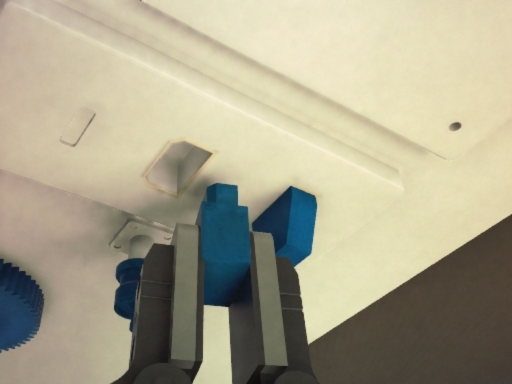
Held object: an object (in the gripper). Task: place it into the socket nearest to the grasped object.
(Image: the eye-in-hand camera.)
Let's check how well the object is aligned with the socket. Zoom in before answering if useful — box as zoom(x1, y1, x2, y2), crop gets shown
zoom(120, 100, 340, 320)
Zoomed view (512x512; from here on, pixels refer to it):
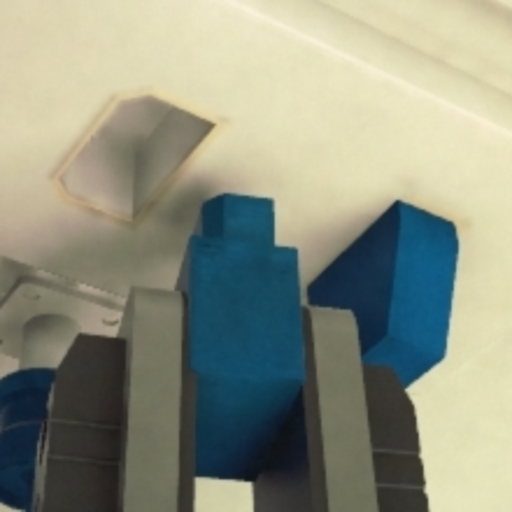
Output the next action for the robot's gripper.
Roll the object 19.1° clockwise, as seen from its rear end. Move the object 11.0 mm to the left and 6.9 mm toward the viewer. Then guide it straight in.
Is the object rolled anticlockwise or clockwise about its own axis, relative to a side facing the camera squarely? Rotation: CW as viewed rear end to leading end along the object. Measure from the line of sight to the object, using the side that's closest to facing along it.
clockwise
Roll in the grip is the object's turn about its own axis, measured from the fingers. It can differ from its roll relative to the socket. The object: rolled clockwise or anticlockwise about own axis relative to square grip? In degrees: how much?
anticlockwise, 0.4°
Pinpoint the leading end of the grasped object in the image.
[224, 239]
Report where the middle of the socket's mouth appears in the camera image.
[130, 159]
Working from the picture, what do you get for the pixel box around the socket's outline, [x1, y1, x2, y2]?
[59, 97, 212, 221]
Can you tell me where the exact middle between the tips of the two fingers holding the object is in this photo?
[226, 397]
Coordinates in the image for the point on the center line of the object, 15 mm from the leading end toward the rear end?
[226, 344]
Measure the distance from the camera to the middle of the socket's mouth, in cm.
16.4 cm
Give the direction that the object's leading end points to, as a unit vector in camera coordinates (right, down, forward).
[-0.05, -0.76, 0.65]
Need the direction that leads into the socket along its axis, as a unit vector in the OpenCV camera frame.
[-0.06, -0.76, 0.64]
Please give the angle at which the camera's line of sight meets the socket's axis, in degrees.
47.6°
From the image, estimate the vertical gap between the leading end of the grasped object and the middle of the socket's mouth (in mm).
6.5 mm
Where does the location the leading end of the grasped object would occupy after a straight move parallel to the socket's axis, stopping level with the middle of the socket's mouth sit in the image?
[223, 198]
